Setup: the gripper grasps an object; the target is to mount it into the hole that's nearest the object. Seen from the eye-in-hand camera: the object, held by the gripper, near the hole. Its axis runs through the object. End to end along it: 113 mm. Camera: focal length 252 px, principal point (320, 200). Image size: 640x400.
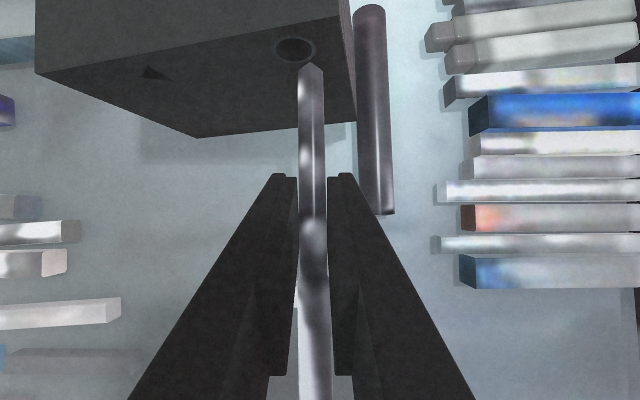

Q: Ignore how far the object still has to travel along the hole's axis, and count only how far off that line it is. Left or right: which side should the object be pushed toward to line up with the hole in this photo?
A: left
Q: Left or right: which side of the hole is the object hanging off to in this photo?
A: right
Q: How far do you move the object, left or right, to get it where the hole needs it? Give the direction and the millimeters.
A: 4.9 mm left
